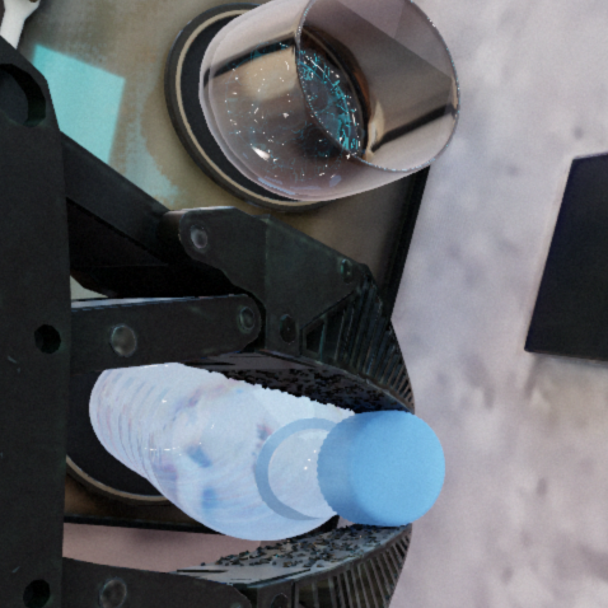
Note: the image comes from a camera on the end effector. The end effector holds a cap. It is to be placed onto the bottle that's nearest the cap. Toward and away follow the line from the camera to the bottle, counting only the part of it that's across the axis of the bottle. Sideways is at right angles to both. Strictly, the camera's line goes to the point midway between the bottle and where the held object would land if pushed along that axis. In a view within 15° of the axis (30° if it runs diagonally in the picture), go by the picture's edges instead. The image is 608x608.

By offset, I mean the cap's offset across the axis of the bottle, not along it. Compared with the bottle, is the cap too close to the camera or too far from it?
Too close
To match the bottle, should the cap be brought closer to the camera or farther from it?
Farther
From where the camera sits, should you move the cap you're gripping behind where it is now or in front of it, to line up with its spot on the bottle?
Behind
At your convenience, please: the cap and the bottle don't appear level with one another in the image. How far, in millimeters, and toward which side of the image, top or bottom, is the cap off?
Toward the top, 6 mm
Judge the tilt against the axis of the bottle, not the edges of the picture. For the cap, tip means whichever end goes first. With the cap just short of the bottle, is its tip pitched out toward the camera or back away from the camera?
Out toward the camera
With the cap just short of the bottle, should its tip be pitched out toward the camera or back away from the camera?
Back away from the camera
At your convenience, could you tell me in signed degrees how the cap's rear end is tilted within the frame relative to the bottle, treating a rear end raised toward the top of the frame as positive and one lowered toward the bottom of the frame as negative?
+12°
